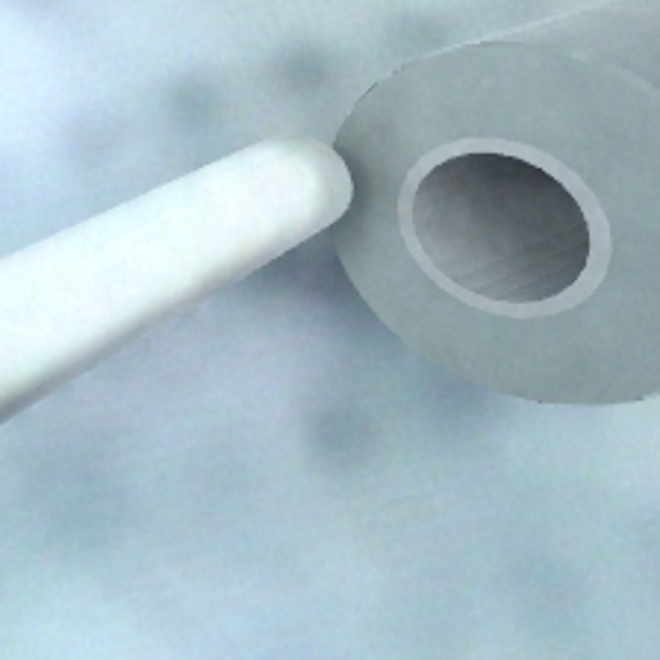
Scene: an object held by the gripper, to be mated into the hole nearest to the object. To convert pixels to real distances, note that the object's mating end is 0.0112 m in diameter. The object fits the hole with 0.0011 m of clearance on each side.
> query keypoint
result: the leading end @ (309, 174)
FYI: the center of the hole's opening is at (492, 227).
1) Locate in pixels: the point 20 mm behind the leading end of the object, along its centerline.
(162, 253)
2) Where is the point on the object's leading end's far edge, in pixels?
(272, 191)
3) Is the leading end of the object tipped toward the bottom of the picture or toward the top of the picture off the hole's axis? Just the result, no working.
Up
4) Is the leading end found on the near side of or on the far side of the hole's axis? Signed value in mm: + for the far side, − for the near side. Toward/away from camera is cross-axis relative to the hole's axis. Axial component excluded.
+10
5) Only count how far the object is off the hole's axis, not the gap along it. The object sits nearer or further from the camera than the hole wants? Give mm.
Further, 10 mm.
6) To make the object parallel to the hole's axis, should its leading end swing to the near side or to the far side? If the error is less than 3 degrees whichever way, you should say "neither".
neither
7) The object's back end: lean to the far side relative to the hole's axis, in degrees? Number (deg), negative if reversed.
0
